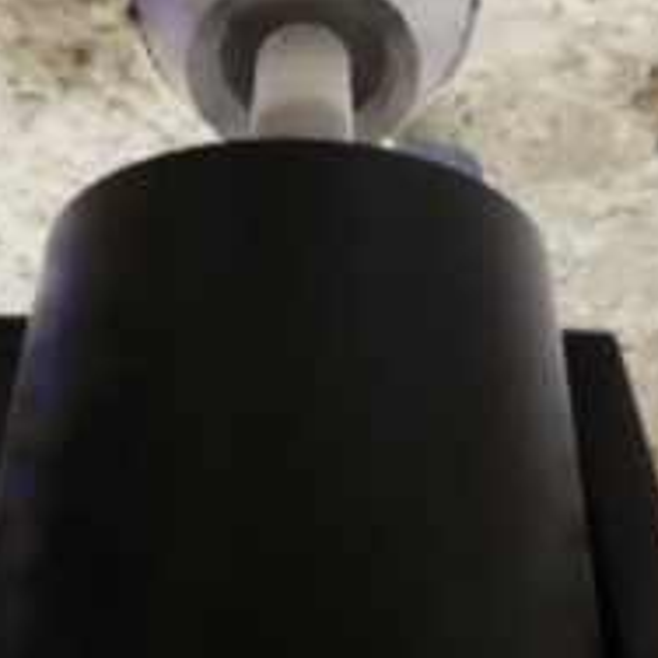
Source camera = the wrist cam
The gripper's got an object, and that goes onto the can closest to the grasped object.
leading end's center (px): (298, 286)
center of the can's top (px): (302, 141)
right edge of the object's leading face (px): (543, 293)
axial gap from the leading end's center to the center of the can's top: 19.1 mm
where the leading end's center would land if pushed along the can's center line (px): (300, 171)
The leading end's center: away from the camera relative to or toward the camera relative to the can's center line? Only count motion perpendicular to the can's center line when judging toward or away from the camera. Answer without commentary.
away
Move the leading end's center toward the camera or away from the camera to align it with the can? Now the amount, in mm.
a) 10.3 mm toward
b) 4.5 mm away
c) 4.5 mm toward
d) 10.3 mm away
c
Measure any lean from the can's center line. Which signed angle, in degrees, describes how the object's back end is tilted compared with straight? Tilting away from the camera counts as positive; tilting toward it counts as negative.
+16°
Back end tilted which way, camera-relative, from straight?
Away from the camera.
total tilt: 16°
